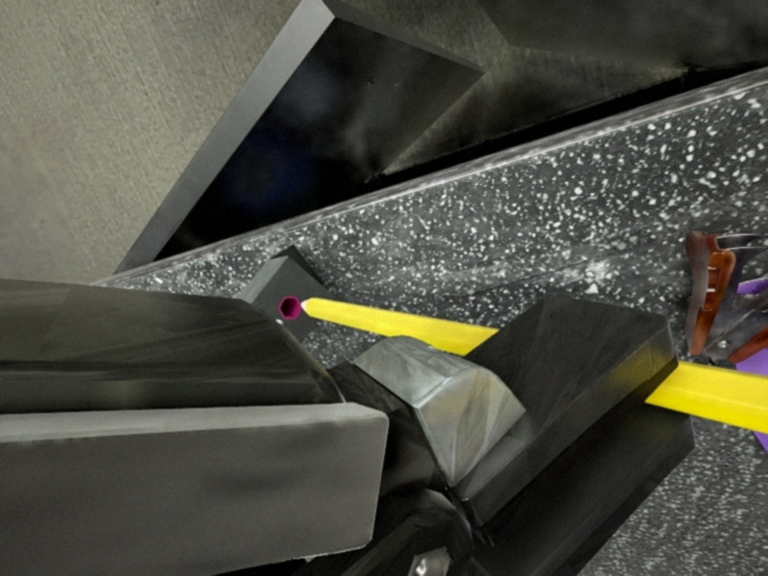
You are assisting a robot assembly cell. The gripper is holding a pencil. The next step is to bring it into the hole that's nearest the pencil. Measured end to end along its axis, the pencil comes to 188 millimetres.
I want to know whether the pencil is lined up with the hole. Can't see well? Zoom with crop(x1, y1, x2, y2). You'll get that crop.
crop(230, 220, 370, 360)
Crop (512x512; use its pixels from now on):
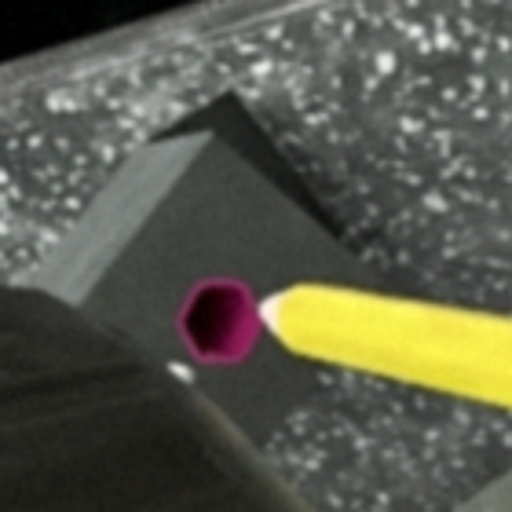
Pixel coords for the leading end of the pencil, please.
(255, 306)
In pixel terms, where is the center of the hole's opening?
(220, 321)
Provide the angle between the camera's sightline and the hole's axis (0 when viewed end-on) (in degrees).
21.4 degrees
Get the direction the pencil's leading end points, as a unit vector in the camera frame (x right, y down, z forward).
[-0.58, -0.06, 0.81]
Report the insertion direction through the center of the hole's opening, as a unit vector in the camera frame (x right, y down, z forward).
[-0.56, 0.02, 0.83]
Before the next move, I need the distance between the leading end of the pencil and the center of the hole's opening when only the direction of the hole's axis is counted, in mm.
27.1 mm
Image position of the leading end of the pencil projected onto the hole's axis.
(314, 327)
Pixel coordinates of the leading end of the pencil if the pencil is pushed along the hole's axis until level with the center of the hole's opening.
(166, 303)
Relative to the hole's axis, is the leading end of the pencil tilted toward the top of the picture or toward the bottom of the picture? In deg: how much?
Up, 4.2 degrees
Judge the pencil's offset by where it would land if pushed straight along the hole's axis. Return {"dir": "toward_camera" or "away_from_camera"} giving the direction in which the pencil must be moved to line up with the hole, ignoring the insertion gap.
{"dir": "away_from_camera"}
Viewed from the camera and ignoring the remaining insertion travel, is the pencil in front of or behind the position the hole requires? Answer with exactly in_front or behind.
in_front
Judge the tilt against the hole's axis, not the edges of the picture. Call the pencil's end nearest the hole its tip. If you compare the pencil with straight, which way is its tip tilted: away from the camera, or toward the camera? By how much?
Toward the camera, 2.4 degrees
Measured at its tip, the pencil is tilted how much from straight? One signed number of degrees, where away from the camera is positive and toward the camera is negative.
-2.4°
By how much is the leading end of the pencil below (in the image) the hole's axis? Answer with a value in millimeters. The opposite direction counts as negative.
-1.8
